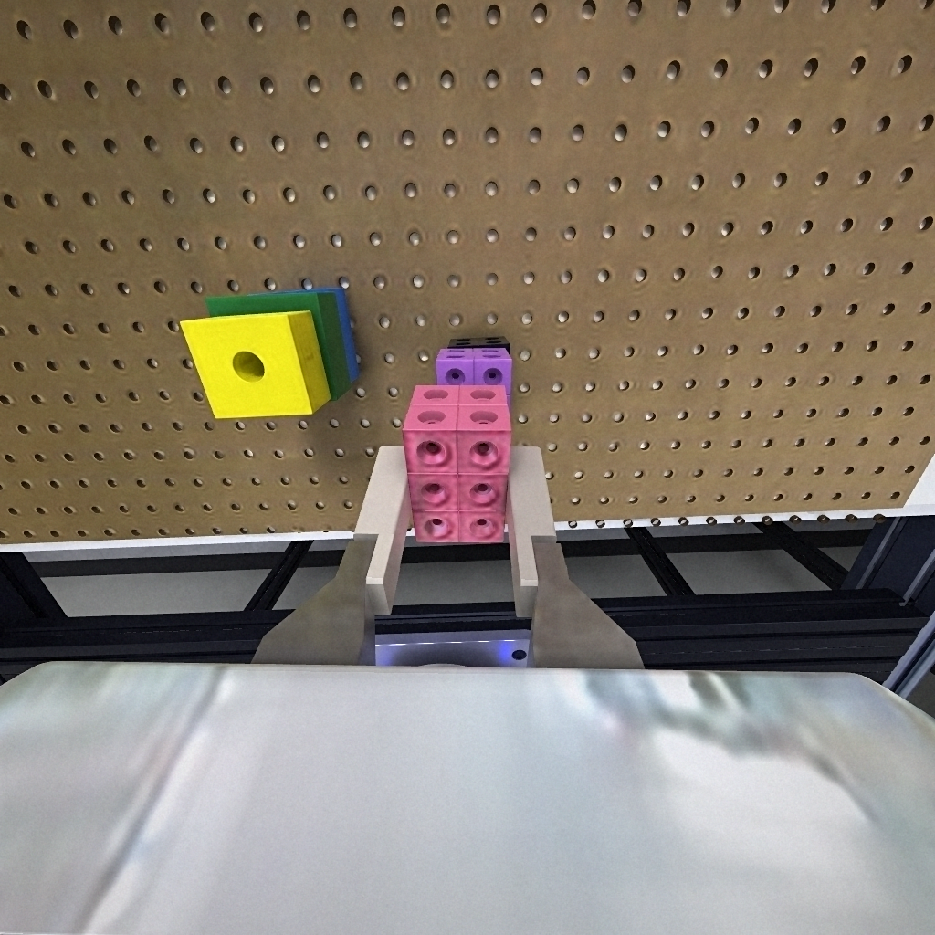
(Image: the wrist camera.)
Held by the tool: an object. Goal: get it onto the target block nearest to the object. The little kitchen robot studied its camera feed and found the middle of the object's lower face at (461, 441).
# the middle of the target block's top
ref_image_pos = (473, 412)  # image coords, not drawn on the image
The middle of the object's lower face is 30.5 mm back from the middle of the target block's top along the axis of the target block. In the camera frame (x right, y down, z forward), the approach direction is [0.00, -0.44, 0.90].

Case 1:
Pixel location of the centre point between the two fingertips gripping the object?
(460, 463)
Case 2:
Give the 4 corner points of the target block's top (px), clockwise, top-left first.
(434, 359), (512, 358), (508, 460), (439, 460)
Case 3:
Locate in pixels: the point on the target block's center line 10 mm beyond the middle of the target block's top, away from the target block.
(474, 418)
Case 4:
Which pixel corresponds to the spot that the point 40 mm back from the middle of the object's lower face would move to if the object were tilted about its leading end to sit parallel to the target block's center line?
(459, 478)
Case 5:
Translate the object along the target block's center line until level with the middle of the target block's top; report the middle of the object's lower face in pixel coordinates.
(462, 421)
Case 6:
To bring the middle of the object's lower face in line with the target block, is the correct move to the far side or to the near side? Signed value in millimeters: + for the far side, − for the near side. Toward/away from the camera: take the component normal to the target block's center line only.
-5.2
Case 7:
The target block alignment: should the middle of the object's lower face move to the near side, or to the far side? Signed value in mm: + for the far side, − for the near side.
-5.2
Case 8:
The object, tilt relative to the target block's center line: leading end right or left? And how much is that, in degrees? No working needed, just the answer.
Right, 1 degree
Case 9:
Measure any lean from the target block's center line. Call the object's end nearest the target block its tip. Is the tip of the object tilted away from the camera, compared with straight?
No
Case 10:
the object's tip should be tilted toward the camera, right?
no
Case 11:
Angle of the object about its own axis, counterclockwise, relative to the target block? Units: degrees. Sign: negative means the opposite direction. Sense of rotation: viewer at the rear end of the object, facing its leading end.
-1
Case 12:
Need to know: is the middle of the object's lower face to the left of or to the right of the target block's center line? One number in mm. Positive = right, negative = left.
-6.8
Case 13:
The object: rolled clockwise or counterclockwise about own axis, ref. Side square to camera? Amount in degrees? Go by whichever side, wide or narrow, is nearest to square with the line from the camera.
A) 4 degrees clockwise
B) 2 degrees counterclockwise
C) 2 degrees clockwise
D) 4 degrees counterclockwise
D
